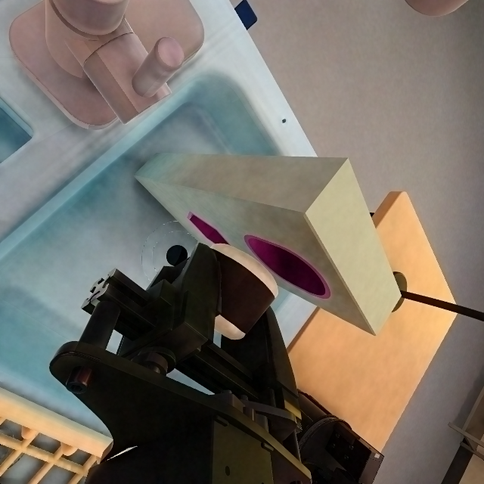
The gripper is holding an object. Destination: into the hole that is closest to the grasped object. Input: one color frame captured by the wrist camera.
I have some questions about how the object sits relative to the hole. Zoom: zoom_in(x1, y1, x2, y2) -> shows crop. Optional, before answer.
zoom_in(160, 160, 340, 340)
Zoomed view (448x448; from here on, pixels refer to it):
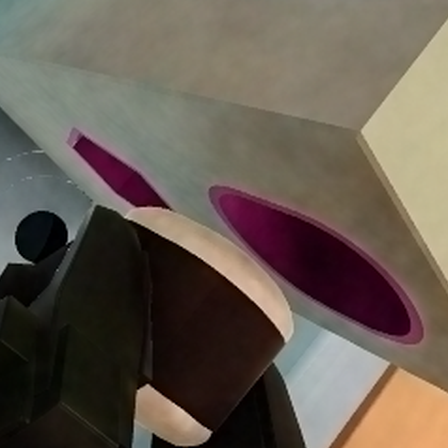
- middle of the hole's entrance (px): (313, 265)

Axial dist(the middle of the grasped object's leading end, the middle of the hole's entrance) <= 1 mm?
no

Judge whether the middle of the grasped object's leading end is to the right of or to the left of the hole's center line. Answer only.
left

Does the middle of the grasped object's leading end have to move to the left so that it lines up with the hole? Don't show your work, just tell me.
no
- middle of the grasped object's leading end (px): (224, 253)
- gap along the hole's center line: 8 mm

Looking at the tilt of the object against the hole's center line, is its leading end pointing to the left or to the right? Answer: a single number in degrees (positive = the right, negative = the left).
-1
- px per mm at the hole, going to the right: 5.4
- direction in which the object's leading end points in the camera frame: [0.61, -0.76, 0.23]
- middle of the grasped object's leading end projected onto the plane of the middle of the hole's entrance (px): (251, 220)
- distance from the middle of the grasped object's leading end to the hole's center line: 15 mm
